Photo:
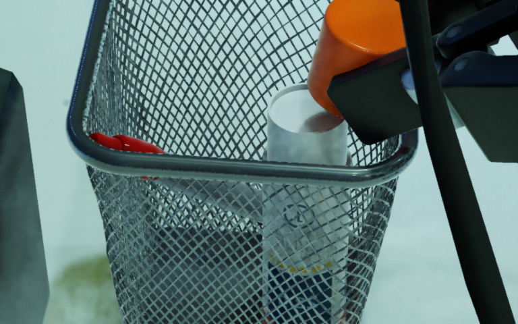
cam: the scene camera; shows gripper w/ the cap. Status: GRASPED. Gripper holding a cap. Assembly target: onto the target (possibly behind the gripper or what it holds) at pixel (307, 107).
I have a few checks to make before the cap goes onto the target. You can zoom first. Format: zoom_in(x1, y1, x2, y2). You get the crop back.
zoom_in(198, 0, 518, 320)
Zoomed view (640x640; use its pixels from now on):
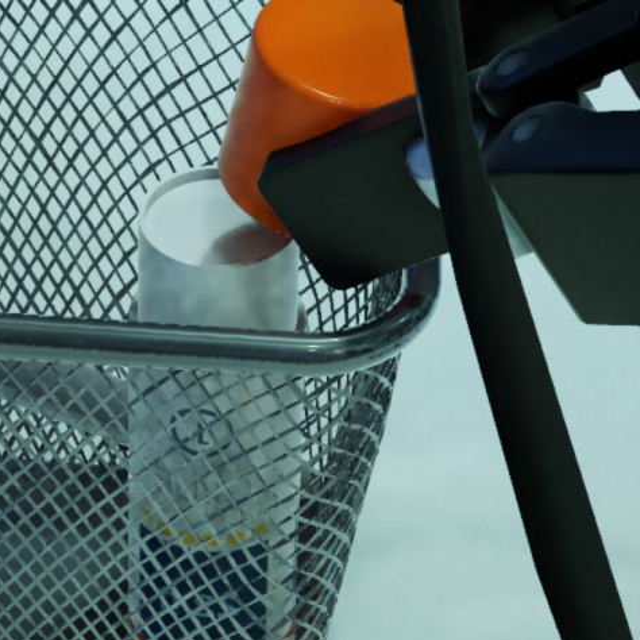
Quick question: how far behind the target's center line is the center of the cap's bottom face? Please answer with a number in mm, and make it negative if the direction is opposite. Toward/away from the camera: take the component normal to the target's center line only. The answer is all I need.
-6.9
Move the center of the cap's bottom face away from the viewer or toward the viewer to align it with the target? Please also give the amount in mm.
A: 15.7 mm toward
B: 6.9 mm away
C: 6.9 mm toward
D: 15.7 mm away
B
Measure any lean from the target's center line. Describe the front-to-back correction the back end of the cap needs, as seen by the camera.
Leaning away from the camera
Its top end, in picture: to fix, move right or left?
left
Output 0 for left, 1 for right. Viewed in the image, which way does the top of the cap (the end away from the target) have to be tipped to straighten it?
0
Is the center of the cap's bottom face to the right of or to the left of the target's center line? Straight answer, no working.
Right
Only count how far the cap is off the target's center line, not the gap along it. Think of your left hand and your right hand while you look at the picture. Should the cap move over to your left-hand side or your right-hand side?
It should move over to the left-hand side.
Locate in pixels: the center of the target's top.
(219, 215)
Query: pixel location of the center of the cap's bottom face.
(311, 178)
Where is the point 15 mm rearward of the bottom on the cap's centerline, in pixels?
(333, 98)
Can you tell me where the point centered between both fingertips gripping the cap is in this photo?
(319, 158)
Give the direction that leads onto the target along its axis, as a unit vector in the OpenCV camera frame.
[0.00, 0.75, 0.66]
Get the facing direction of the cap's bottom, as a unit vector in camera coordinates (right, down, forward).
[-0.18, 0.71, 0.68]
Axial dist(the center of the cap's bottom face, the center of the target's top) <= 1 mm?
No
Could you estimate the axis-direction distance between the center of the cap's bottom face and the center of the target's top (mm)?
13.2
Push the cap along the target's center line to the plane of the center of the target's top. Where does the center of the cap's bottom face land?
(307, 249)
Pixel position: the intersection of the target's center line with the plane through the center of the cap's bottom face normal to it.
(221, 144)
